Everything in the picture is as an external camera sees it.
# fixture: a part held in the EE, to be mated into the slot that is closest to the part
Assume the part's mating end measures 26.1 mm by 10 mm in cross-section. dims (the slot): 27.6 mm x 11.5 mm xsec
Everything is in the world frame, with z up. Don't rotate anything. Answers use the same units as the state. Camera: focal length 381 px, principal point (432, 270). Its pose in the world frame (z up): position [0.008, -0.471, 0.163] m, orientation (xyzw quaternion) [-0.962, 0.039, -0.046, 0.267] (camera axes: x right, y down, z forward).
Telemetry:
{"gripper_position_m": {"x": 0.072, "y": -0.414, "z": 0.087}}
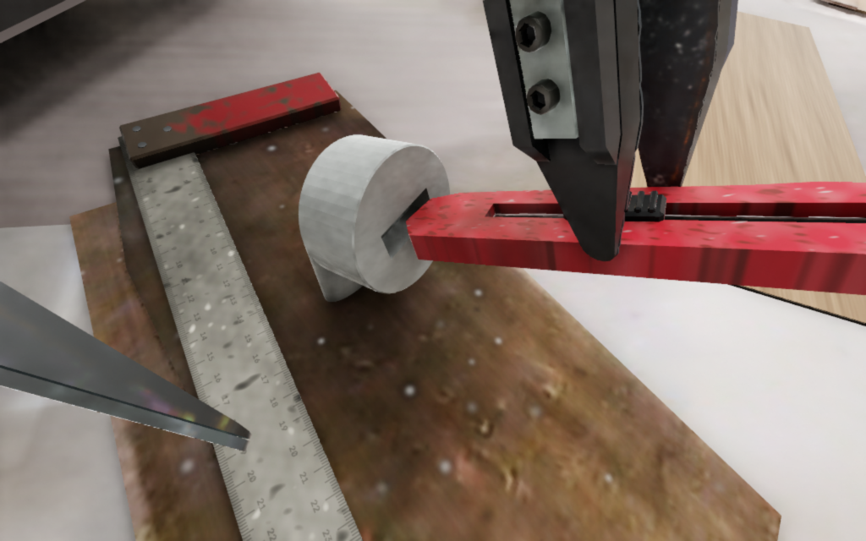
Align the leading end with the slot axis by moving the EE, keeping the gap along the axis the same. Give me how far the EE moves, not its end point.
{"x": 0.000, "y": 0.000, "z": 0.000}
